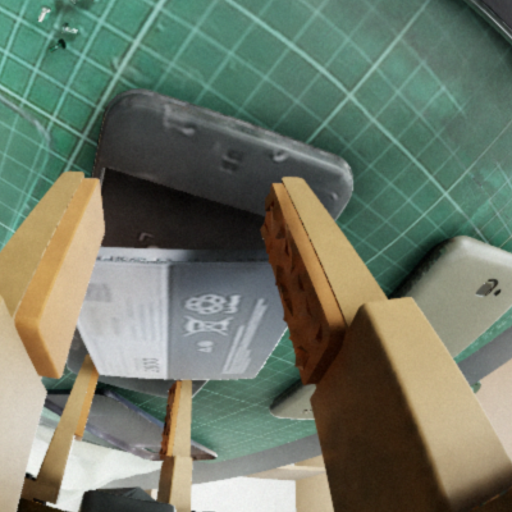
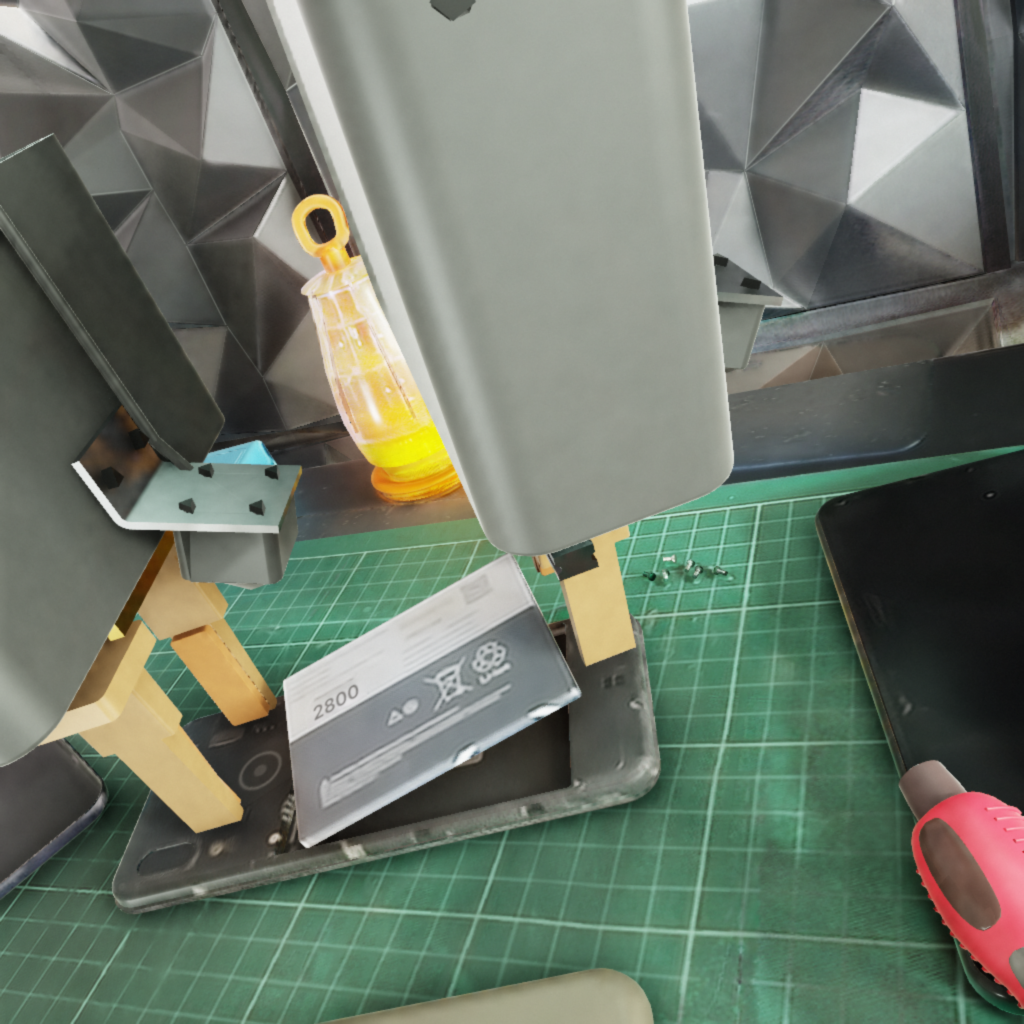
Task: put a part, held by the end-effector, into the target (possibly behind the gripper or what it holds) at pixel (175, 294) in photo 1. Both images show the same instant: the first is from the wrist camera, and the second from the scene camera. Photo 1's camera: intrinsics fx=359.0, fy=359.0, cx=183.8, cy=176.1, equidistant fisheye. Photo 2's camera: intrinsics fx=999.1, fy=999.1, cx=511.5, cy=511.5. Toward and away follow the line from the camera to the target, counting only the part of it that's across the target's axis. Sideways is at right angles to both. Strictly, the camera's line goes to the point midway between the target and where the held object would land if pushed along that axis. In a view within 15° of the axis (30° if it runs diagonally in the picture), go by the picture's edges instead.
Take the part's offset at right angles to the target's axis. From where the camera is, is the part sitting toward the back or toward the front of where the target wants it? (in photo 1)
front
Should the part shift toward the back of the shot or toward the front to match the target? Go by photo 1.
Toward the back
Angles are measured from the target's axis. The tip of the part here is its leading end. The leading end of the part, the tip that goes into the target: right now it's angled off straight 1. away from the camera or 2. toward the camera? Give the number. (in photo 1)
2
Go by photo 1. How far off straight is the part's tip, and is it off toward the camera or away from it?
7.0°, toward the camera
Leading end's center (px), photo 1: (181, 328)
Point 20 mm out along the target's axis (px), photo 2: (399, 679)
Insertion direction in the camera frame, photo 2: [0.34, 0.79, 0.50]
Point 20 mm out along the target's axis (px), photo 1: (167, 345)
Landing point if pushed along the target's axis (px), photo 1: (186, 287)
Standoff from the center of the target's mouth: 16.0 mm
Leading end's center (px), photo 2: (421, 691)
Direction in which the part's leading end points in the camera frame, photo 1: [0.01, -0.64, 0.77]
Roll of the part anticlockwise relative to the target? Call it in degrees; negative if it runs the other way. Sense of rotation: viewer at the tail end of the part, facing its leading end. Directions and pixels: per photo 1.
14.2
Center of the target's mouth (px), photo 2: (428, 731)
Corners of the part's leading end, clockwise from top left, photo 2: (289, 687), (520, 556), (583, 696), (305, 851)
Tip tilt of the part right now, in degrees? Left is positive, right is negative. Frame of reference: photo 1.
+5.6°
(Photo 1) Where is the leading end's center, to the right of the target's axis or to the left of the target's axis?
Right
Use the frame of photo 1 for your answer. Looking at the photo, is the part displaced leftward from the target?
No
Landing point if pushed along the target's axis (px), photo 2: (444, 733)
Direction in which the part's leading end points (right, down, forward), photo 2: [0.43, 0.69, 0.58]
